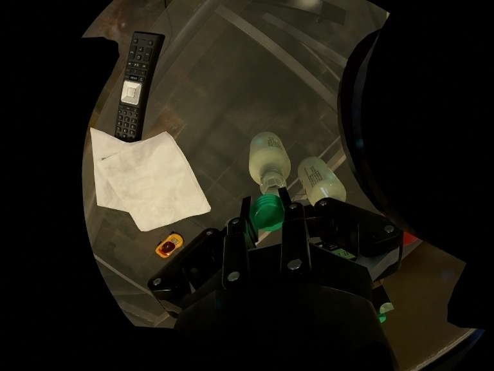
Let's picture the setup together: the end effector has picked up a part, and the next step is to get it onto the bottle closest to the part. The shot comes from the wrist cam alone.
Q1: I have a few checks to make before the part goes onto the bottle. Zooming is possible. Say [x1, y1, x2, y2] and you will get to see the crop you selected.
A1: [220, 150, 320, 250]
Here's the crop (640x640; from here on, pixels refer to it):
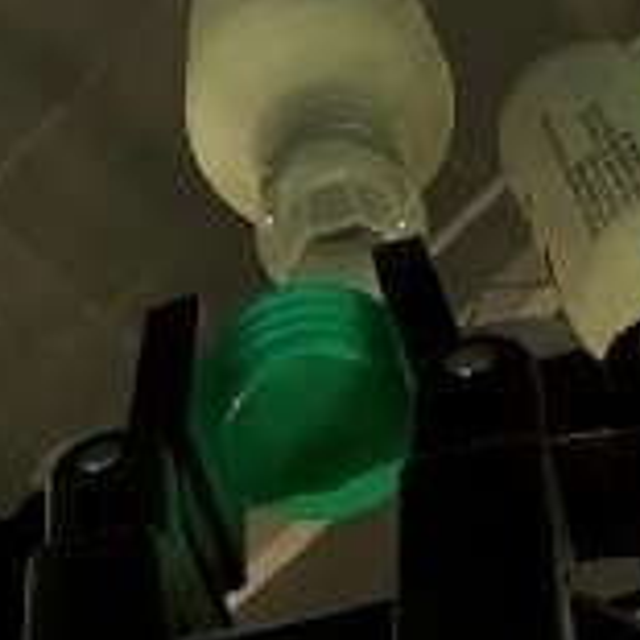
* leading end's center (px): (312, 366)
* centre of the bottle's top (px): (350, 281)
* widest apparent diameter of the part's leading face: 199 px
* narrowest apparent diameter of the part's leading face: 169 px
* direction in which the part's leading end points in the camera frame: [0.03, -0.43, 0.90]
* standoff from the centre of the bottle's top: 14 mm
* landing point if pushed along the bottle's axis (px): (306, 312)
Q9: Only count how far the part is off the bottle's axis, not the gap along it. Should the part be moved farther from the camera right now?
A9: No
